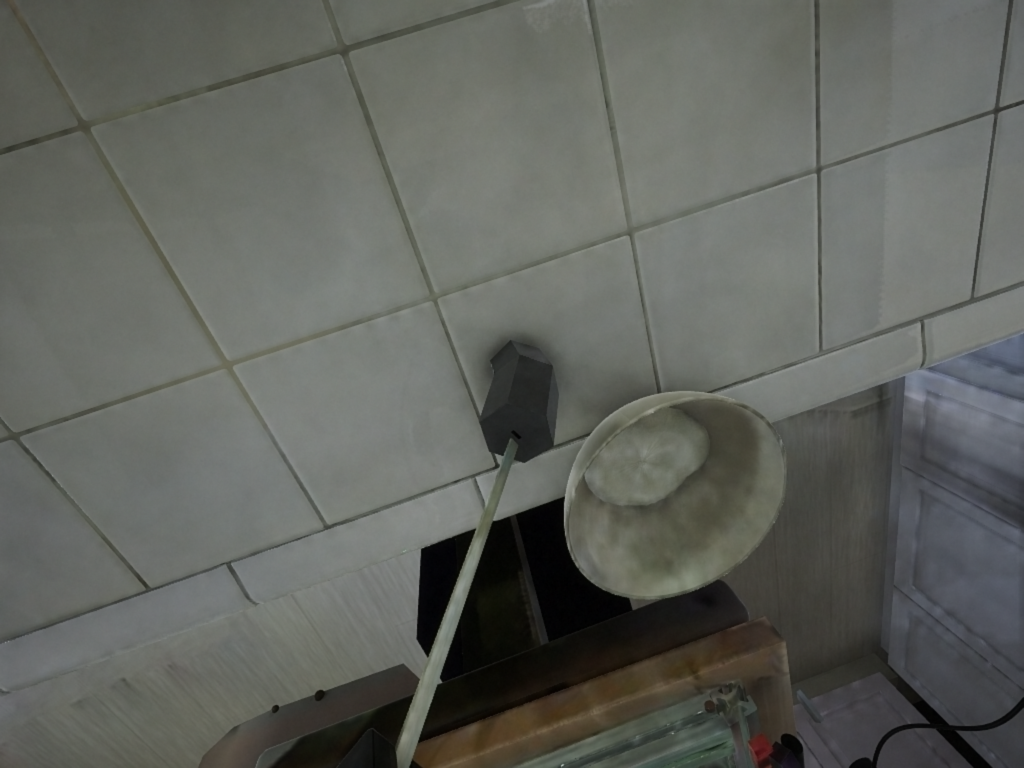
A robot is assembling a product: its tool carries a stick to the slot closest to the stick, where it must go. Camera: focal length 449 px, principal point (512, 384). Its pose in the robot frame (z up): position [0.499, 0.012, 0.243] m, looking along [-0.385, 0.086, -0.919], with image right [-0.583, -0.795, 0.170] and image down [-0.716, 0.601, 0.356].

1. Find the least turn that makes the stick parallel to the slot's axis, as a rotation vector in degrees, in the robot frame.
[0, -6, 2]
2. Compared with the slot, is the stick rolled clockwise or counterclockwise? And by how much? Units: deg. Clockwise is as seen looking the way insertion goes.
Can't tell exactly from this view: probably between 8 deg clockwise and 21 deg counterclockwise. I'd look again from closer, or from another side.
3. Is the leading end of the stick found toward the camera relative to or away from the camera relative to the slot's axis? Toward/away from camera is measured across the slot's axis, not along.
away
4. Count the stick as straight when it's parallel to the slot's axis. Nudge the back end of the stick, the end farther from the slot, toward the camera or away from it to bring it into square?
Away from it
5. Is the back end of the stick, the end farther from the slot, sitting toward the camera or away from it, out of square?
Toward the camera
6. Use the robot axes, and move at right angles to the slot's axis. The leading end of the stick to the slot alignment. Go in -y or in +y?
-y
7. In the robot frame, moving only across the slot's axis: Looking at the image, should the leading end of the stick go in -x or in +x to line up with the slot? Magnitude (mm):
1.1 mm +x
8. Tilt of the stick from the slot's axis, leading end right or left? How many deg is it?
5 deg right
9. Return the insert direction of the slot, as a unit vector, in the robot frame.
[0.00, -0.38, -0.93]
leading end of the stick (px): (514, 442)
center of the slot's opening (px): (516, 434)
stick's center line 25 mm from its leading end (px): (501, 478)
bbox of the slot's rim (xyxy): [510, 429, 521, 439]
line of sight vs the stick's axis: 38 deg
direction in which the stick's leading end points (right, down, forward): [0.21, -0.48, 0.85]
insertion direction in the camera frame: [0.14, -0.56, 0.82]
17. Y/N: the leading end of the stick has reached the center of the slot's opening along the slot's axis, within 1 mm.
no
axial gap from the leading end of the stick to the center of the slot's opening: 3.3 mm
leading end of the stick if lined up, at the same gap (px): (515, 439)
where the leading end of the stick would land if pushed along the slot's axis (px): (515, 437)
